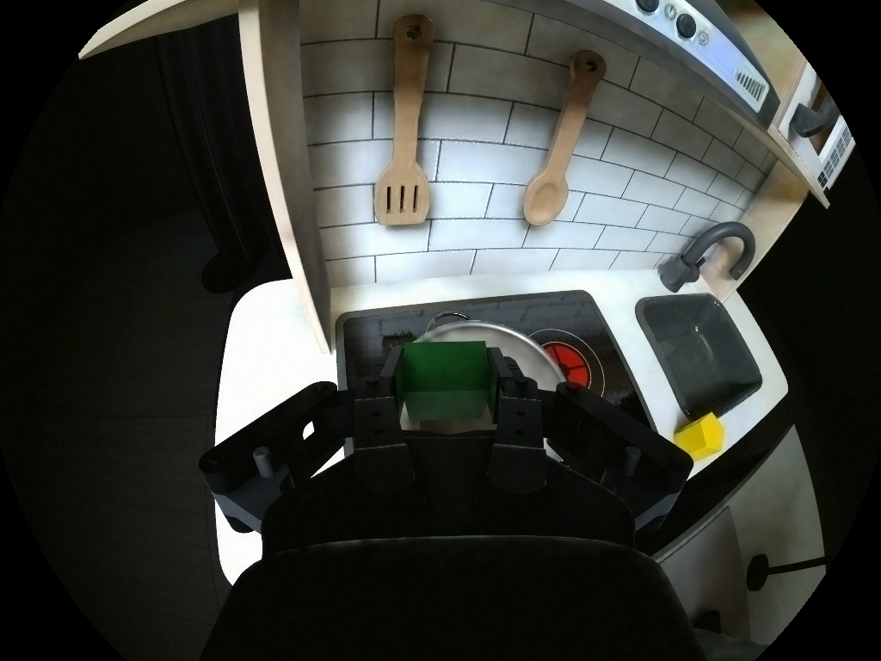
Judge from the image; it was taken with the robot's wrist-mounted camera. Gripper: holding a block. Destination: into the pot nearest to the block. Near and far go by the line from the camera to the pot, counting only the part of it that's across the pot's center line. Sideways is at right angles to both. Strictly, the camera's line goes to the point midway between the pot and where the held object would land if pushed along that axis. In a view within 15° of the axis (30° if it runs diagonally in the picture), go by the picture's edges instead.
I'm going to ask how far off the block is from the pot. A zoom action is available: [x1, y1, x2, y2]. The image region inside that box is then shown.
[210, 210, 650, 650]
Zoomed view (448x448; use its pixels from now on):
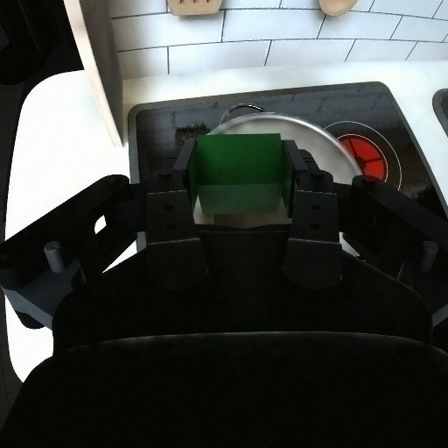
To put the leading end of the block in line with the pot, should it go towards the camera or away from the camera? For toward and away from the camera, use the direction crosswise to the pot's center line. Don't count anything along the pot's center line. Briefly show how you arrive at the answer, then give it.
Lower end at x=239, y=191, pot at x=281, y=193
Gap along the axis ≈ 16.4 mm
Pushed straight in, it lands at x=235, y=201
Its miss has a component of 27.6 px towards the camera
Scale that way ≈ 1.52 px/mm
Offset = 27.6 / 1.52 = 18.2 mm
Final answer: away
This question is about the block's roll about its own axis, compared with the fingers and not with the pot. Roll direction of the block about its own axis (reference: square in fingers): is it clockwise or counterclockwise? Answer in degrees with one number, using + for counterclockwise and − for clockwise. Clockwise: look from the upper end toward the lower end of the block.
2
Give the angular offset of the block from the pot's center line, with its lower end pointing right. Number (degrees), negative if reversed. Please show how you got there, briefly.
Lower end at x=239, y=191
30 mm back along its center line: x=239, y=164
If it were straight, that would be at x=246, y=166
The difference has a component of 7.2 px left
At about 2.16 px/mm, that's 7.2 / 2.16 = 3.3 mm
Its upper end leans asin(3.3 / 30) = 6° that way, so its lower end points right
Final answer: 6
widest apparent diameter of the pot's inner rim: 185 px
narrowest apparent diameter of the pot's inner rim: 168 px
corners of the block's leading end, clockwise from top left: x=203, y=170, x=272, y=169, x=276, y=212, x=202, y=214
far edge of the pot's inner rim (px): x=310, y=125
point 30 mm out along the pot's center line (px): x=294, y=172
